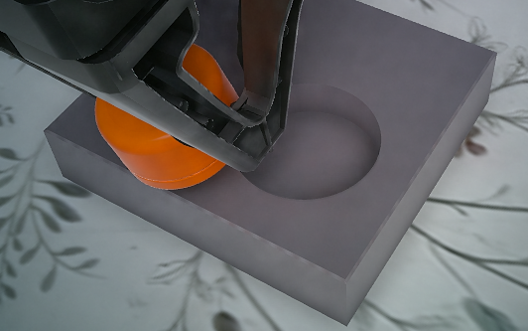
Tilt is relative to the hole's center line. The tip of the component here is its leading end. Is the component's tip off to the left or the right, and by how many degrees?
The right, 14°
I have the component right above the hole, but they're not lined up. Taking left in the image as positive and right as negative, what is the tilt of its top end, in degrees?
14°
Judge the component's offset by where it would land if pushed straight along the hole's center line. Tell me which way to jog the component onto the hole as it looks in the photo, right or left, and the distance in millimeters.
Right, 28.2 millimeters
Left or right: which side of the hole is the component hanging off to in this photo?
left
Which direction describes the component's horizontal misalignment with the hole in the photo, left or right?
Left
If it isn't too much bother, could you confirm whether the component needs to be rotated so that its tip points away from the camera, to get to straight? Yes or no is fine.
No
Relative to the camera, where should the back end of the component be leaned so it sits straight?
Away from the camera
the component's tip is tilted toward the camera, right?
no
